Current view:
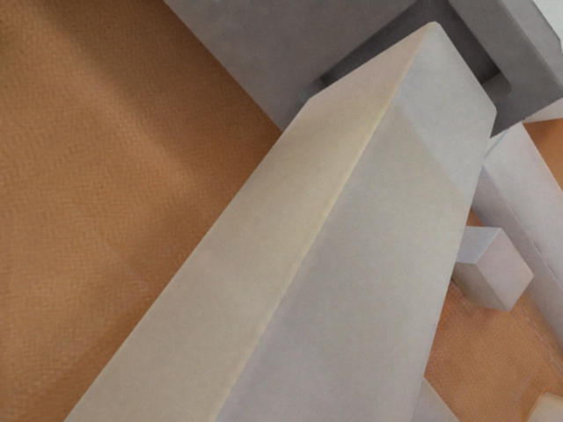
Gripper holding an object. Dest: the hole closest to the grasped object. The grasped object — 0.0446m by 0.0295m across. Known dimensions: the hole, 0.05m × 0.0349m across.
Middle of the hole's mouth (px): (399, 92)
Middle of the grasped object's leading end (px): (397, 104)
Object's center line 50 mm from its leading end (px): (339, 213)
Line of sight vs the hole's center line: 25°
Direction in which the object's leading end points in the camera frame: [0.38, -0.59, 0.71]
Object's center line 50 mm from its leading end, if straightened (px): (361, 207)
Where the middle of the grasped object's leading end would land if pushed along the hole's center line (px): (400, 95)
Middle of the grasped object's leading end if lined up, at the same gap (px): (395, 101)
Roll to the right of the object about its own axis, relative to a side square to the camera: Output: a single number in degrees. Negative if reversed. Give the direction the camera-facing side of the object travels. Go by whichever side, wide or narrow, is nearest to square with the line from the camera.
+30
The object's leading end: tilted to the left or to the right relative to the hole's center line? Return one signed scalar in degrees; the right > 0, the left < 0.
+5
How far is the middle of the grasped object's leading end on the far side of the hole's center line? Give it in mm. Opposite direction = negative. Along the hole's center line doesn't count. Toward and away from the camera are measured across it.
+0.5
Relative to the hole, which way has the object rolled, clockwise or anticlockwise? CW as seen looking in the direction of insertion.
Clockwise
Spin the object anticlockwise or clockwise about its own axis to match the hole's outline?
Anticlockwise
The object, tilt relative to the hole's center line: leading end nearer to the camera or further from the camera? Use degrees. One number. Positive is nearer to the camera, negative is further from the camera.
+4
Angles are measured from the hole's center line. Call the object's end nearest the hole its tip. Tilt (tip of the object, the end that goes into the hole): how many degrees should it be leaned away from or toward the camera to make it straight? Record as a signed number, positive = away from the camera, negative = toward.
4°
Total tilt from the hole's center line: 6°
